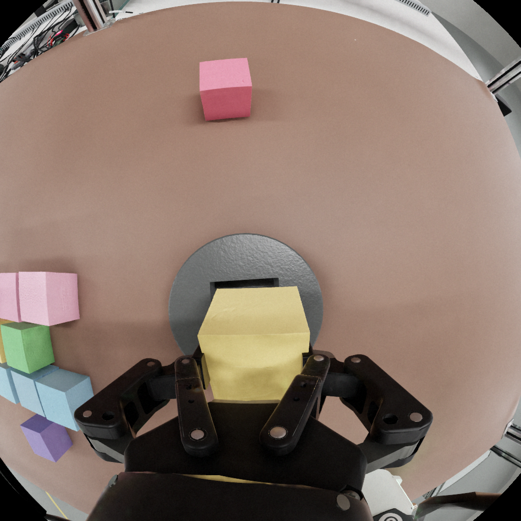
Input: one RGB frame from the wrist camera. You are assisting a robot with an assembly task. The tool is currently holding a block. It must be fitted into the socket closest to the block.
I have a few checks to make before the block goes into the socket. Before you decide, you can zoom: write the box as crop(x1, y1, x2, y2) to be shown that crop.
crop(150, 230, 320, 400)
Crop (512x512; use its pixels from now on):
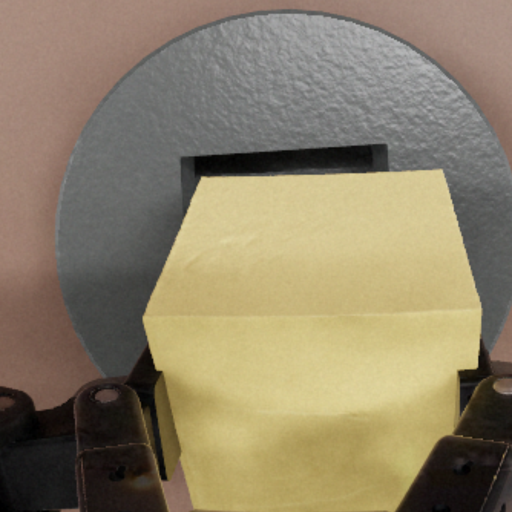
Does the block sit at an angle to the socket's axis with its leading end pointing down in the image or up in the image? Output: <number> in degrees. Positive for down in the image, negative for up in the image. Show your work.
Leading end at (326, 271)
50 mm back along its center line: (319, 400)
If it were straight, that would be at (344, 320)
The difference has a component of 86.5 px down in the image
At about 4.48 px/mm, that's 86.5 / 4.48 = 19.3 mm
Its back end leans asin(19.3 / 50) = 23° that way, so its leading end points up in the image
=> -23
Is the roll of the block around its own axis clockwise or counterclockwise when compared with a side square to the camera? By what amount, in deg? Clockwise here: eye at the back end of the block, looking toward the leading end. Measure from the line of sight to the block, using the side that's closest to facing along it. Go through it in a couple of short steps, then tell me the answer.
Across its leading end, its midline runs from (214, 273) to (441, 267)
Square to the camera, that would run from (213, 263) to (440, 276)
So it's rolled about 6° counterclockwise
=> 6° counterclockwise
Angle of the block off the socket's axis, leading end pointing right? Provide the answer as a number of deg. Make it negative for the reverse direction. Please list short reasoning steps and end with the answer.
Leading end at (326, 271)
50 mm back along its center line: (319, 400)
If it were straight, that would be at (344, 320)
The difference has a component of 24.2 px left
At about 4.84 px/mm, that's 24.2 / 4.84 = 5.0 mm
Its back end leans asin(5.0 / 50) = 6° that way, so its leading end points right
=> 6
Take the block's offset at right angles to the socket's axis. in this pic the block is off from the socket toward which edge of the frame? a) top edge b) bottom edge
b
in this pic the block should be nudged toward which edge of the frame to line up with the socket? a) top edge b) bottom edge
a
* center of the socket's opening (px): (289, 251)
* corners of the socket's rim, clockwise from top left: (178, 155), (387, 143), (398, 338), (195, 352)
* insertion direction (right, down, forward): [-0.08, 0.06, 0.99]
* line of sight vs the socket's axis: 10°
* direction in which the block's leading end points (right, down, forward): [0.03, -0.33, 0.94]
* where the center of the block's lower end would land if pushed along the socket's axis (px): (320, 255)
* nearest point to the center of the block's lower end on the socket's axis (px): (291, 267)
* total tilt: 23°
